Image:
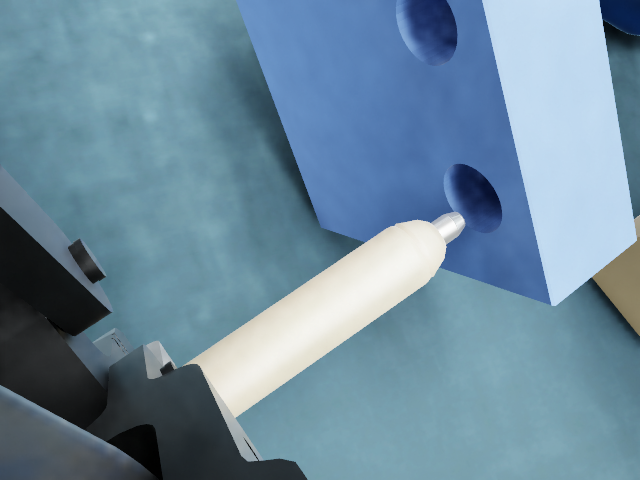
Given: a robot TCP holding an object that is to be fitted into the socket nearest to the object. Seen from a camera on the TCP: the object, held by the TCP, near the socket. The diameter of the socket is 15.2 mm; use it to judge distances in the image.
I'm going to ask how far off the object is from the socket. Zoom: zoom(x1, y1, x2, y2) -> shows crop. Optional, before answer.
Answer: zoom(230, 80, 560, 410)
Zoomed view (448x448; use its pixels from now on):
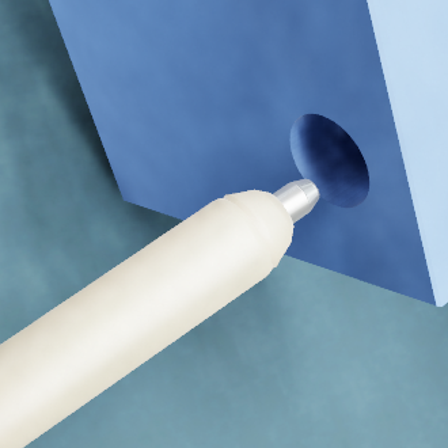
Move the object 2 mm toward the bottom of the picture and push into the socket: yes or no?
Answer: No. That move goes the wrong way. Tilt the object's rear end 12° toward the viewer, pivoting on its leading end. Move the object 2 mm toward the top of the picture. Then slide it straight in.
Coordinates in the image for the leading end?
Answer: (313, 187)
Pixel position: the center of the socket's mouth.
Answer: (328, 161)
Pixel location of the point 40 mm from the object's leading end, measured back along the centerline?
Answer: (80, 348)
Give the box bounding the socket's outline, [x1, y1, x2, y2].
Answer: [290, 113, 369, 207]
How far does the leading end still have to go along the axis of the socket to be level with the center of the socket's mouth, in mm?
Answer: 5 mm
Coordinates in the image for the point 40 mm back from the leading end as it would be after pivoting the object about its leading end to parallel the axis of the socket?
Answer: (88, 338)
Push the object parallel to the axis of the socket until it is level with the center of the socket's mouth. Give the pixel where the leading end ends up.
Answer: (336, 172)
